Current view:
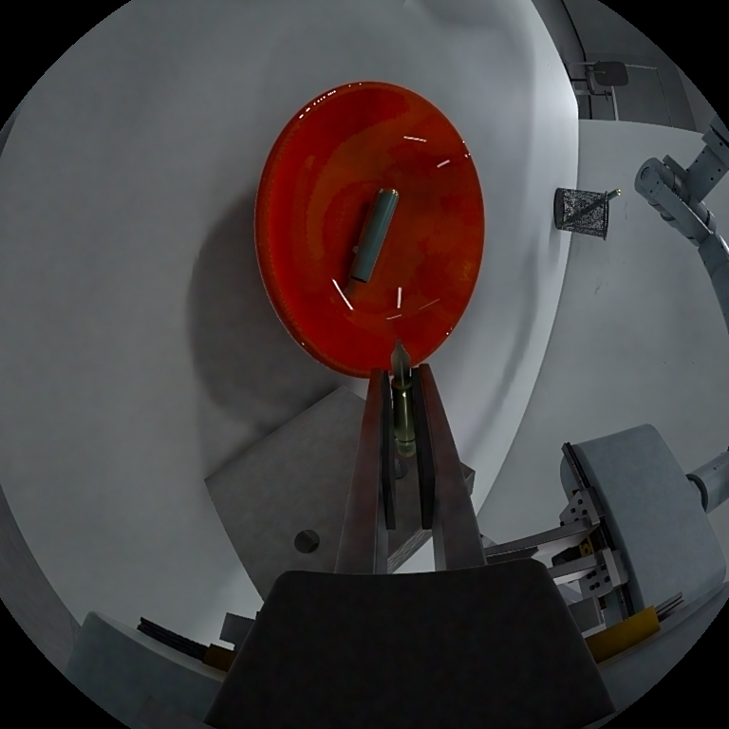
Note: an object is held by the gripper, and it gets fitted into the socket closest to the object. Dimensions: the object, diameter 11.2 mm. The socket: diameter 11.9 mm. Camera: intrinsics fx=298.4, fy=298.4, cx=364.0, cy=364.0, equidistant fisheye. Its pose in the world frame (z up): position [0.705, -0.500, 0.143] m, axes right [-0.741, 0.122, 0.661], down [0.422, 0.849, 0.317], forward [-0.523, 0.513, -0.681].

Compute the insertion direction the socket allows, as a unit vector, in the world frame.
[-0.12, 0.99, 0.00]
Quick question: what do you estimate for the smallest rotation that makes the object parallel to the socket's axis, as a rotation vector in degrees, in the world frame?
[3, 0, 3]
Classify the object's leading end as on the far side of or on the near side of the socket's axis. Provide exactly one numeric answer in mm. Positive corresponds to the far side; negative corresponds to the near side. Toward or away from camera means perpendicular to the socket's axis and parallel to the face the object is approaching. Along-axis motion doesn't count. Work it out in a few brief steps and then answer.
Leading end at (407, 450), socket at (396, 469)
Gap along the axis ≈ 7.7 mm
Pushed straight in, it lands at (408, 459)
Its miss has a component of 6.7 px to the far side
Scale that way ≈ 1.69 px/mm
Offset = 6.7 / 1.69 = 4.0 mm
Final answer: +4.0
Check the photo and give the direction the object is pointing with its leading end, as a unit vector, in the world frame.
[-0.06, 1.00, -0.04]
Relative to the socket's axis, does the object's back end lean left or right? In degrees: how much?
4° right
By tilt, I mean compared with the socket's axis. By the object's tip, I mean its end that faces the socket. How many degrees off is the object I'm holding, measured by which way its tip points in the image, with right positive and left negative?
-4°
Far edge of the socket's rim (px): (394, 459)
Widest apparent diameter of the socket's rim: 25 px
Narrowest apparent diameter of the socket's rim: 20 px
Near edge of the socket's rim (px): (398, 479)
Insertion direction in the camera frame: [0.21, 0.79, 0.57]
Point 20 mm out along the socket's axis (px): (390, 443)
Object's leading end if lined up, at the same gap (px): (394, 460)
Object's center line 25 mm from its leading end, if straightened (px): (400, 413)
